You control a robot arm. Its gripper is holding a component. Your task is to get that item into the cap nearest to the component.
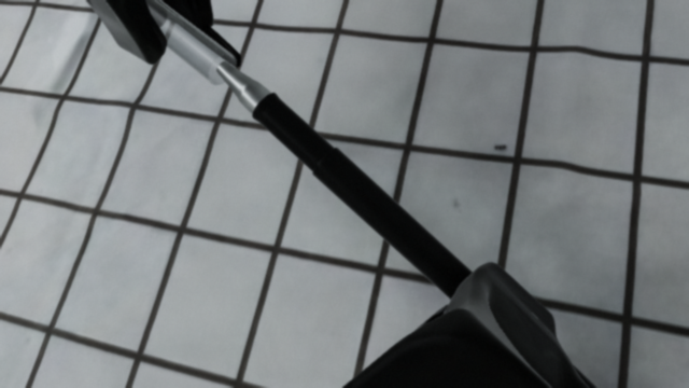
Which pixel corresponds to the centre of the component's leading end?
(220, 65)

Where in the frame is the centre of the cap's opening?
(222, 69)

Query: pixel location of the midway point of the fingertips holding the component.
(494, 318)

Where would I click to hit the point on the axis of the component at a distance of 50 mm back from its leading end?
(363, 195)

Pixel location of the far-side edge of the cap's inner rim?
(231, 76)

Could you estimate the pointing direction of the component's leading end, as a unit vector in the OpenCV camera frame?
[-0.74, -0.67, 0.06]

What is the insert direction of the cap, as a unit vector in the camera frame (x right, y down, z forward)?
[-0.72, -0.59, 0.37]

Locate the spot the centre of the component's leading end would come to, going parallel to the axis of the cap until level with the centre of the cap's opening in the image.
(210, 58)

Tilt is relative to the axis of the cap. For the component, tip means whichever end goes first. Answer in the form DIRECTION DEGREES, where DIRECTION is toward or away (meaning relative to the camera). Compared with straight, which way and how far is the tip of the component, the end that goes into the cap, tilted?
toward 18.2

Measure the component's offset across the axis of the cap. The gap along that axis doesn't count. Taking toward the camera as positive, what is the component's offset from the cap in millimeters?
6.1 mm

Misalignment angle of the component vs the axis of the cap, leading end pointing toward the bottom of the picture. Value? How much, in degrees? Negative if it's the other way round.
-4.1

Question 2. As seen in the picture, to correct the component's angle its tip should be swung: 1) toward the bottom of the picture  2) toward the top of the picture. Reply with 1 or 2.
1
